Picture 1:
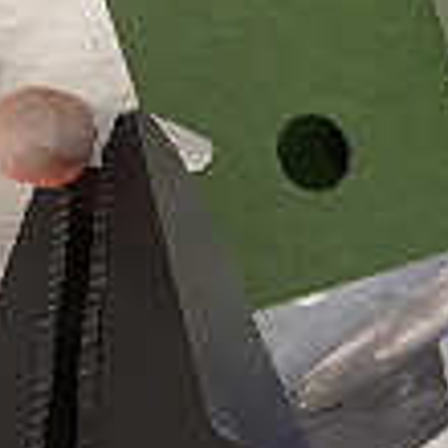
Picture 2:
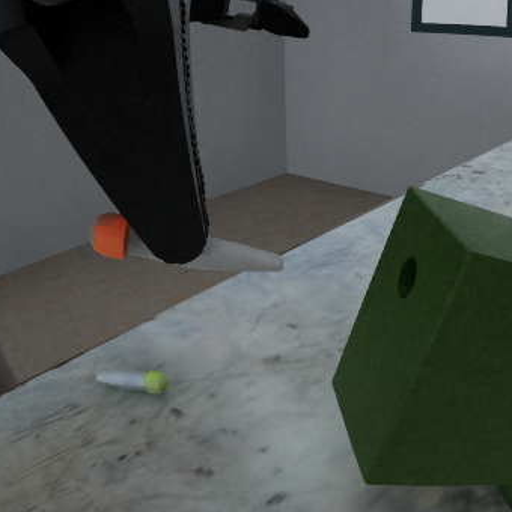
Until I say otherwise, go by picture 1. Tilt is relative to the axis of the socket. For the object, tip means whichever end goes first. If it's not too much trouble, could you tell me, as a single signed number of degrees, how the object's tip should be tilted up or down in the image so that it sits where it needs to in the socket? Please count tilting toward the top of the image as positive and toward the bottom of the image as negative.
+6°
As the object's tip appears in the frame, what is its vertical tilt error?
Tip tilted down
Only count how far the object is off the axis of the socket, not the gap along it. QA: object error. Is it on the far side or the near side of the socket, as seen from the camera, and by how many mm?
Far side, 3.2 mm
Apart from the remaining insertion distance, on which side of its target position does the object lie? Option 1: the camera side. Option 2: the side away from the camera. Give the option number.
2
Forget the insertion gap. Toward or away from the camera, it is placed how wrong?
Too far away from the camera
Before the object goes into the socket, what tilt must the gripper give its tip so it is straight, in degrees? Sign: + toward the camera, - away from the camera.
-2°
